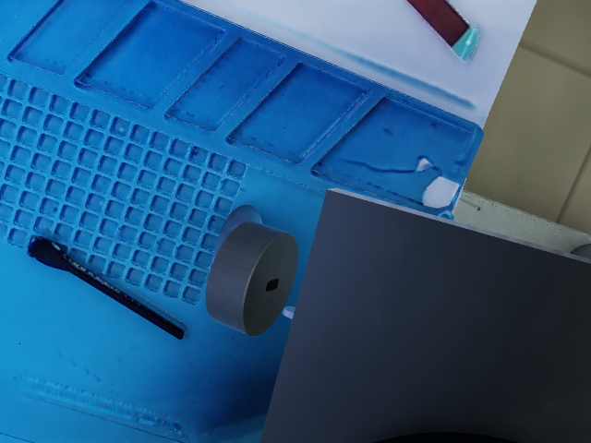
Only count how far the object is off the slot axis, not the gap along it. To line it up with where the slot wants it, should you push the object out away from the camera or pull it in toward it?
Push out
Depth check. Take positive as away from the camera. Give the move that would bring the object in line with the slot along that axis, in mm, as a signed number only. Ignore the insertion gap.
+8.0
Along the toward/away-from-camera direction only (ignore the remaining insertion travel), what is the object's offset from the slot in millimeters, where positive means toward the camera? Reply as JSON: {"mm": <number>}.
{"mm": 8.0}
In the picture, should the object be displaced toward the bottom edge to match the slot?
No
